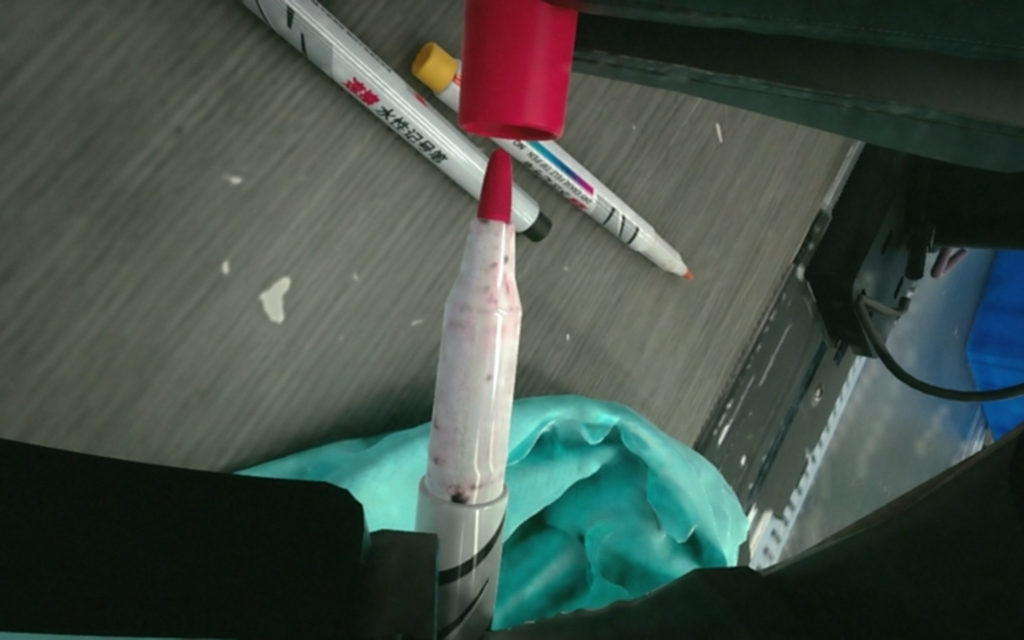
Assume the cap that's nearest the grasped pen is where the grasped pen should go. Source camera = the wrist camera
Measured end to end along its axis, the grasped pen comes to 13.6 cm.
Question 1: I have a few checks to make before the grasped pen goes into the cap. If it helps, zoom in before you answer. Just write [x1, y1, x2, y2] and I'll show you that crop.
[270, 30, 660, 420]
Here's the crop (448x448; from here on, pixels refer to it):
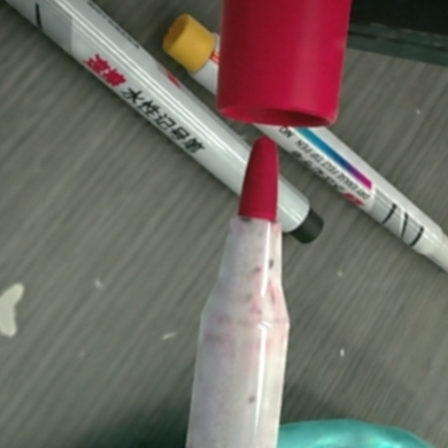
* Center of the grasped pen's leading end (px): (265, 136)
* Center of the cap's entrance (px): (275, 117)
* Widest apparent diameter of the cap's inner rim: 102 px
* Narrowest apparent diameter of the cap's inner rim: 16 px
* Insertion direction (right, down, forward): [0.10, -0.98, -0.17]
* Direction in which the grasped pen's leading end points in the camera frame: [0.12, -0.98, -0.17]
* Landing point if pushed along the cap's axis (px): (267, 113)
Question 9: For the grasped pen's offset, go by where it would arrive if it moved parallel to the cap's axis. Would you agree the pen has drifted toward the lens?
Yes
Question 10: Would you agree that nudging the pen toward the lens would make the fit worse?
Yes
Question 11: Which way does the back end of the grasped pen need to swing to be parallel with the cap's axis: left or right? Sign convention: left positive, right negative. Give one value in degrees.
-1
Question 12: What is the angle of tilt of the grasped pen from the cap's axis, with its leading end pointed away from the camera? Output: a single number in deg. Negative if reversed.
0
